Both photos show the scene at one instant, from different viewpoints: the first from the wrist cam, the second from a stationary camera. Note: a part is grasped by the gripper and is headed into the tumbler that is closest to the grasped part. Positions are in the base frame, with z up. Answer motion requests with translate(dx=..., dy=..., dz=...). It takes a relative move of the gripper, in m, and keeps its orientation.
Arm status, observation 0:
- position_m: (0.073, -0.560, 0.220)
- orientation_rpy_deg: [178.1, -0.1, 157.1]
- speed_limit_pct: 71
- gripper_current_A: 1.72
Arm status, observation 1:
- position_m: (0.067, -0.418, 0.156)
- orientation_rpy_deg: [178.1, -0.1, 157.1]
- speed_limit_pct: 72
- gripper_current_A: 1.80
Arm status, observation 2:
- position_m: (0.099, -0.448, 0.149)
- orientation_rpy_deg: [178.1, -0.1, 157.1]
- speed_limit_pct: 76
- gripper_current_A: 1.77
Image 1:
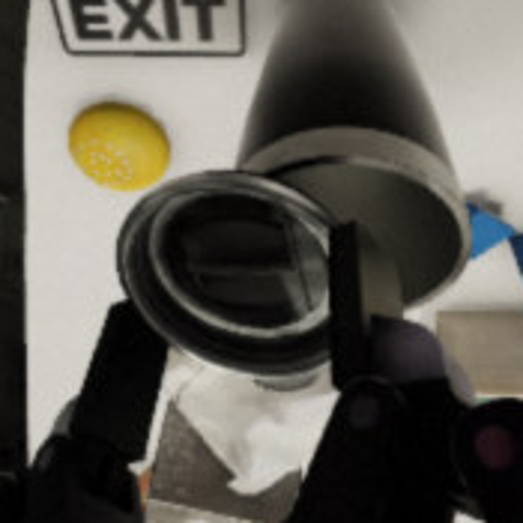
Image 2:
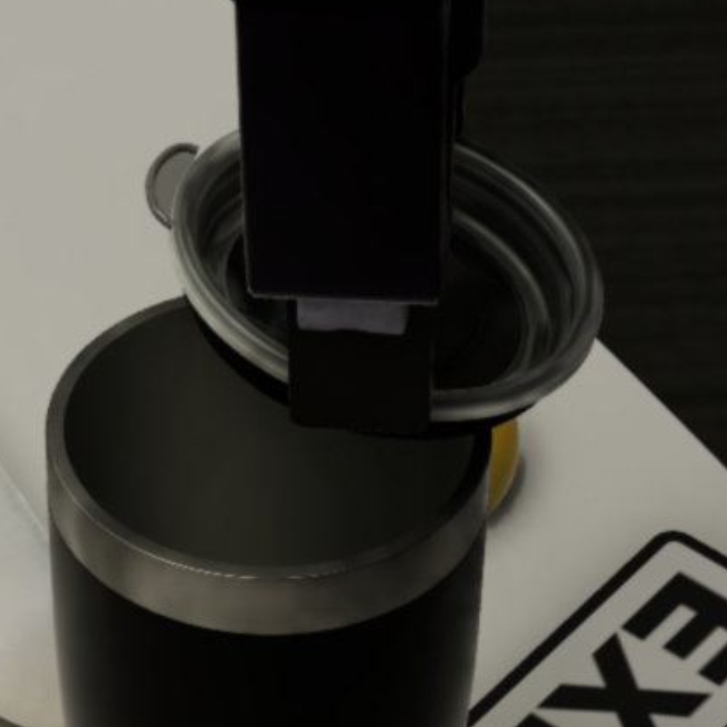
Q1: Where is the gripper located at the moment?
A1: (0.099, -0.448, 0.149)

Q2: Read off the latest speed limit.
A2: 76%

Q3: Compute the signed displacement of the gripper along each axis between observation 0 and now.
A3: (0.026, 0.112, -0.071)

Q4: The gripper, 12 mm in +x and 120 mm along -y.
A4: translate(dx=0.012, dy=-0.120, dz=0.000)
